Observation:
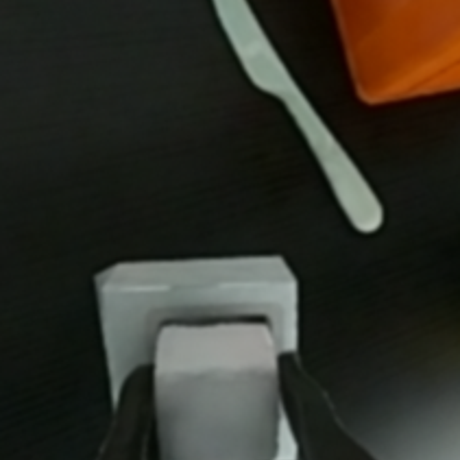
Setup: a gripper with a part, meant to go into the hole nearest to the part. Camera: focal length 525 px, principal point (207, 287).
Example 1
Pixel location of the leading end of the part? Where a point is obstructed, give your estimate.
(213, 369)
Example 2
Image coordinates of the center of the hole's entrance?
(216, 368)
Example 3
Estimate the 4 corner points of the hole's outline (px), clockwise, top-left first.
(156, 318), (271, 313), (272, 414), (163, 419)
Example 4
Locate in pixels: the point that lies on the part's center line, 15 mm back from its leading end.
(214, 395)
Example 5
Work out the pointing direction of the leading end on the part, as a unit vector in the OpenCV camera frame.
[-0.01, -0.35, 0.94]
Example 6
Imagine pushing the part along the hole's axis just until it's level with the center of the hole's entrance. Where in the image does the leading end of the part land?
(213, 362)
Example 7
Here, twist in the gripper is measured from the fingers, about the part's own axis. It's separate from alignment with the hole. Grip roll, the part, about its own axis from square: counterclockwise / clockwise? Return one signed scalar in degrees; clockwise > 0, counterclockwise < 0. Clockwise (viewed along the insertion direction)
7
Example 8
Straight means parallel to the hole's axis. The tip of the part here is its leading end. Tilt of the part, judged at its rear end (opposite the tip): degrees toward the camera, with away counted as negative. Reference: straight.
-5°
